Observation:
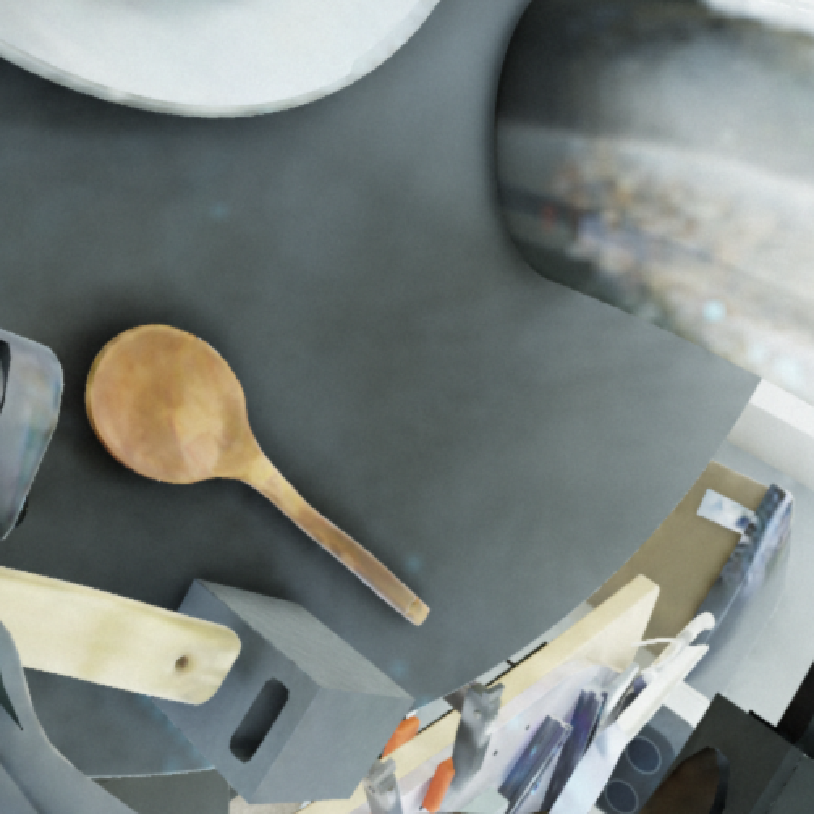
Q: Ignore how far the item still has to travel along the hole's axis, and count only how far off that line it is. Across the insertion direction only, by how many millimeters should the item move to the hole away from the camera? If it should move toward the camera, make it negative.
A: -2.9 mm
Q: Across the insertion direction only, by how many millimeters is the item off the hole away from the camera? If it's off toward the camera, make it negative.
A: +2.9 mm
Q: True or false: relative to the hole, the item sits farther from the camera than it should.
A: True
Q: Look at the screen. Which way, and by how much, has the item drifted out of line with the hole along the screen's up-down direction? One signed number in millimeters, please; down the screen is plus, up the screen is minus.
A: -14.1 mm
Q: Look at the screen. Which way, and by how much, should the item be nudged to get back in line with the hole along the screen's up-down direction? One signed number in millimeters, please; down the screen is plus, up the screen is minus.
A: +14.1 mm
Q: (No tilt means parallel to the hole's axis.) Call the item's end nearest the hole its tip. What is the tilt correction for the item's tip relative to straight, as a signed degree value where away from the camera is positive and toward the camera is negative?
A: +4°
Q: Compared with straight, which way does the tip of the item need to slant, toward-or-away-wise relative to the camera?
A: Away from the camera
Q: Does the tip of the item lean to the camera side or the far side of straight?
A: It leans to the camera side, by 4°.
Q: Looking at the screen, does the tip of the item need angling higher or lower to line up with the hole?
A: Higher
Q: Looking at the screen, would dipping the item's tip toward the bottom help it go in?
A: No
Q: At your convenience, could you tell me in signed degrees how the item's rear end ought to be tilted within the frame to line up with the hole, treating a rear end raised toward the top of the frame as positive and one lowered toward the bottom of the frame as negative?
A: -3°
